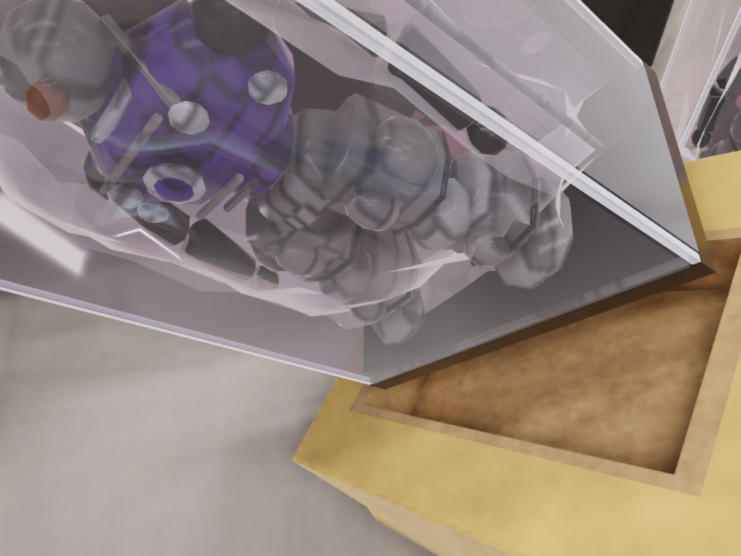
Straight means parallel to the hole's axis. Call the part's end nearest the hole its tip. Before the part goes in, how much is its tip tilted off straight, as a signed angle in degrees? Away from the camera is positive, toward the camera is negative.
+12°
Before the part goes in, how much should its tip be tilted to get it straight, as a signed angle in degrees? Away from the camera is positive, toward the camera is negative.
-12°
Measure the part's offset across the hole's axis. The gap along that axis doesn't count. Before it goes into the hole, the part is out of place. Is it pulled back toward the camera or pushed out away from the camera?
Pushed out
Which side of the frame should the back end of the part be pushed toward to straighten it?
Right
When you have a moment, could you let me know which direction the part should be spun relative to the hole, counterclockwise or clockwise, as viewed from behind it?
Clockwise
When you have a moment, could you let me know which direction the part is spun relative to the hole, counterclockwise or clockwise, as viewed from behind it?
Counterclockwise
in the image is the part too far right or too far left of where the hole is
too far right
